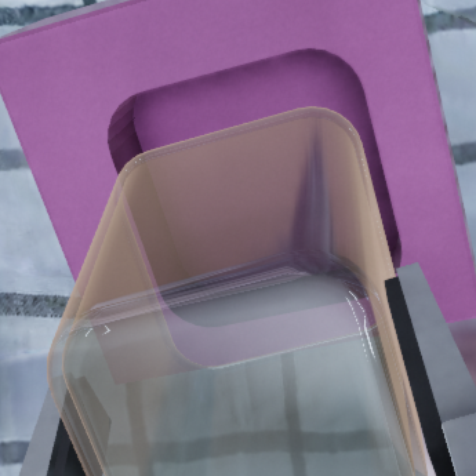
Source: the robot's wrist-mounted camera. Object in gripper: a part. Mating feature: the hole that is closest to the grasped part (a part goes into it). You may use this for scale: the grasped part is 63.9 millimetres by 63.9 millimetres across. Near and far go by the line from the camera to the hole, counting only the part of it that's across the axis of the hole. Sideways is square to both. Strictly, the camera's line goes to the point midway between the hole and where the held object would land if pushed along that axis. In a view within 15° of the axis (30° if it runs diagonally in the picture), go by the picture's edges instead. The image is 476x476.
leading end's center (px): (259, 247)
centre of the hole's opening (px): (255, 198)
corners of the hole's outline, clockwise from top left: (92, 104), (350, 35), (412, 288), (175, 335)
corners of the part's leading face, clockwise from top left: (100, 163), (349, 93), (407, 325), (180, 381)
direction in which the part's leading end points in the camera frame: [0.02, -0.39, 0.92]
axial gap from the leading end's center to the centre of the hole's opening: 12.3 mm
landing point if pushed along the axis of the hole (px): (265, 230)

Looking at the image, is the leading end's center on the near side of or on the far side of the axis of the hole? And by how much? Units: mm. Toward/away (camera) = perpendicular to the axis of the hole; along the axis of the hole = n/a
far side, 7.1 mm

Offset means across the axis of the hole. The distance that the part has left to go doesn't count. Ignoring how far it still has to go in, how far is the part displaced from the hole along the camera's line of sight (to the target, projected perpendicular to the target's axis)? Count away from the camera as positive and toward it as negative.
+7.1 mm

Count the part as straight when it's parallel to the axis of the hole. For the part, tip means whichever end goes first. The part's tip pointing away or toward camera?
away

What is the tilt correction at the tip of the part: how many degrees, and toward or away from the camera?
4° toward the camera

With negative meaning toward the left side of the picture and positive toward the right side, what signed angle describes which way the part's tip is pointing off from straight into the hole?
-6°

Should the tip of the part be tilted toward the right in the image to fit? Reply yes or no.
yes

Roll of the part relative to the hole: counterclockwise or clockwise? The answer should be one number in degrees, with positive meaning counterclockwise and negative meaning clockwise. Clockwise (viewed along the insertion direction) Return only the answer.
0
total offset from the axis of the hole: 9.3 mm
